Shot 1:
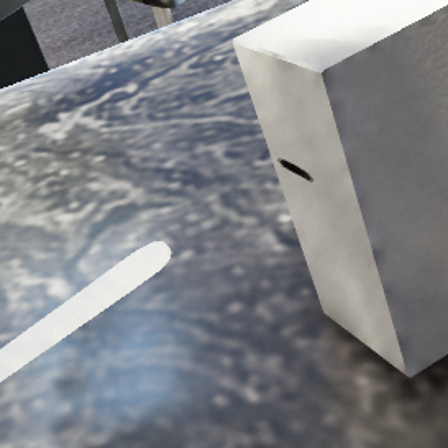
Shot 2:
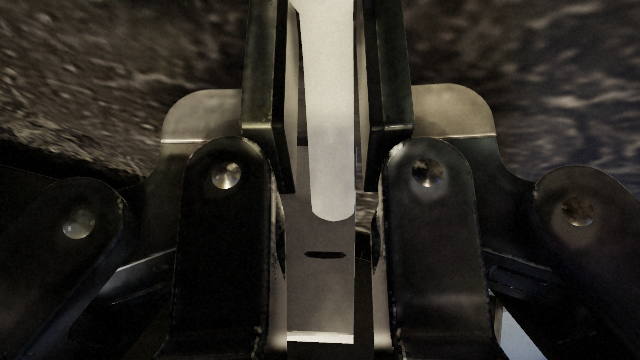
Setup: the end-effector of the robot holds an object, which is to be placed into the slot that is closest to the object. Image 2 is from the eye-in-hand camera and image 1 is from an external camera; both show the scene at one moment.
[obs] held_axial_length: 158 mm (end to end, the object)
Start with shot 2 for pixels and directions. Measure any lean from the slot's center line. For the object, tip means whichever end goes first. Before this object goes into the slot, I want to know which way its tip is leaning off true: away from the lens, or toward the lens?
Toward the lens

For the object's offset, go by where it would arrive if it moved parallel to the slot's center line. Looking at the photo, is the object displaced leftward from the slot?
No

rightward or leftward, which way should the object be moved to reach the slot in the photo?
leftward

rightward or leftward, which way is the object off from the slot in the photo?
rightward

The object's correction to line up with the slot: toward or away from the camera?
Toward

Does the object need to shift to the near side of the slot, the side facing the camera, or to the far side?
near
